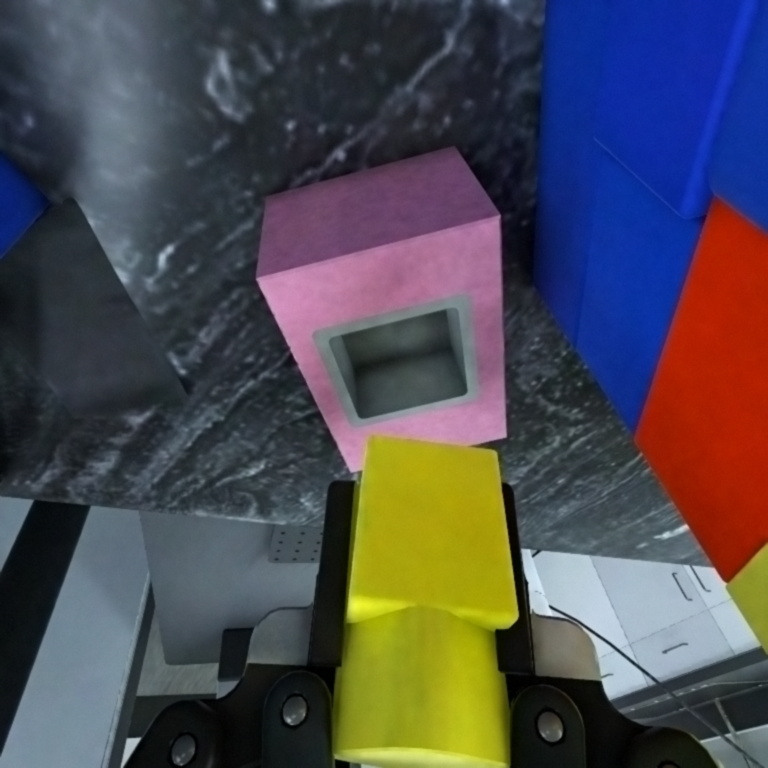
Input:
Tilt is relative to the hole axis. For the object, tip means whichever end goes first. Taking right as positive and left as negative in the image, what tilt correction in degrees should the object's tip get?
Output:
-11°
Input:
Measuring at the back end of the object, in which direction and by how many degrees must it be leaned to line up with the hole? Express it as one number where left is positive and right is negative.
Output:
-11°
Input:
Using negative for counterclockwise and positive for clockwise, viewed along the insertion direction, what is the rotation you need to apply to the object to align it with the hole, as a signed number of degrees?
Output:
-19°
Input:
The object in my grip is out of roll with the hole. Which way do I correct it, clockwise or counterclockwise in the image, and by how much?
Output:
Counterclockwise, by 19°.
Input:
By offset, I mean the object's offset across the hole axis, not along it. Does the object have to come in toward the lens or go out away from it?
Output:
in
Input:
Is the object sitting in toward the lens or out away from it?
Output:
out
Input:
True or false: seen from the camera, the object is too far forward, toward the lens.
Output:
False
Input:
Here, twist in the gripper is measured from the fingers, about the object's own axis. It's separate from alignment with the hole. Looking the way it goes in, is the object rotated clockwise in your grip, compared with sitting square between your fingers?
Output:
Yes
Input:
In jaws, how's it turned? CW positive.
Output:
+9°
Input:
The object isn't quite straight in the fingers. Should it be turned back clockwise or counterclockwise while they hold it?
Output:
It should be turned back counterclockwise, 9 degrees.
